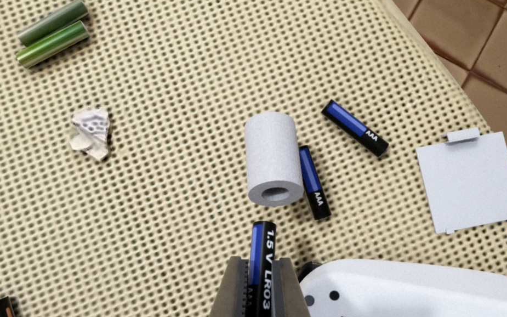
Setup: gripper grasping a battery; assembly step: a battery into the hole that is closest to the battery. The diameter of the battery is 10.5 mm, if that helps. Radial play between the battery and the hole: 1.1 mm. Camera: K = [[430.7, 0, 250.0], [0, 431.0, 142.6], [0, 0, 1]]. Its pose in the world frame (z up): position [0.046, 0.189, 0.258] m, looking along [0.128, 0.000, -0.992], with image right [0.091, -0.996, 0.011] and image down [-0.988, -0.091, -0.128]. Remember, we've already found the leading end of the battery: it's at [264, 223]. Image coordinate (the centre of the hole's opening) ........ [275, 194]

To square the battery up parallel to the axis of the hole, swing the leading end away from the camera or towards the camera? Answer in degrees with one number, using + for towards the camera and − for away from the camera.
-4.1

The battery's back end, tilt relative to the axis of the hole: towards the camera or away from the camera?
away

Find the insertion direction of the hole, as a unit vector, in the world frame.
[0.88, 0.12, -0.46]

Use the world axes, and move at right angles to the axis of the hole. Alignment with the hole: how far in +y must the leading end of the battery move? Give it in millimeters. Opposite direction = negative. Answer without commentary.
-5.0

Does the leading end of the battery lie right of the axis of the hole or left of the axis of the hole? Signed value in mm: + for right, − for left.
-5.9

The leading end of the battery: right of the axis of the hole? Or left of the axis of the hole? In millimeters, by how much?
left, 5.9 mm

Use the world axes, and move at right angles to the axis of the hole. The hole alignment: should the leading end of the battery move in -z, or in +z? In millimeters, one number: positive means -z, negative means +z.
-6.8

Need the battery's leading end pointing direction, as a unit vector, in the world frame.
[0.92, 0.00, -0.38]

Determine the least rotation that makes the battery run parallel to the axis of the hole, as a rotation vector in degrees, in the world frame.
[3, 5, 6]

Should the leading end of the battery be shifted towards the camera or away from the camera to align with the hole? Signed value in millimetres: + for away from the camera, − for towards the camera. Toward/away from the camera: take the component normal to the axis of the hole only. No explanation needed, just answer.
-7.2

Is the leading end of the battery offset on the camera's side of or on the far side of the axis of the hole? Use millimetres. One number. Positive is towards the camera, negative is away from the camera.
-7.2
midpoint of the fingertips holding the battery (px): [259, 285]
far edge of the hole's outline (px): [276, 200]
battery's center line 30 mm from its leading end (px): [259, 294]
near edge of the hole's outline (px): [275, 187]
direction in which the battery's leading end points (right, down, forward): [0.08, -0.86, 0.50]
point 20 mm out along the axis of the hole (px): [279, 237]
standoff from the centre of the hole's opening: 10.4 mm
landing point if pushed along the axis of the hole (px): [263, 202]
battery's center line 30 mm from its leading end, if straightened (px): [269, 293]
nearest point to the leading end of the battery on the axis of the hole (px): [277, 215]
